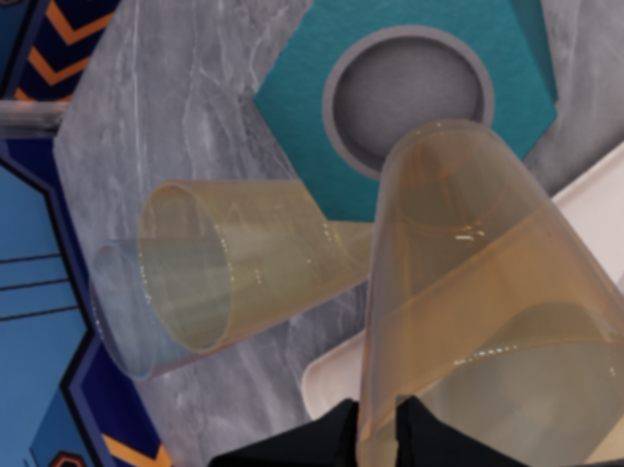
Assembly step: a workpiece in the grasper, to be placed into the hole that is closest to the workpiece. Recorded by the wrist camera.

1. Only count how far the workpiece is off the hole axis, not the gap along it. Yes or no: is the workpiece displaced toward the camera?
No

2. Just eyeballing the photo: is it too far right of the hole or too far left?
It's too far right.

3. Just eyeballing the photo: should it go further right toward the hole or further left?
It should go further left.

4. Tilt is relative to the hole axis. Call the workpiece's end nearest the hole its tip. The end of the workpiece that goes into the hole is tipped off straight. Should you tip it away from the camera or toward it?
away
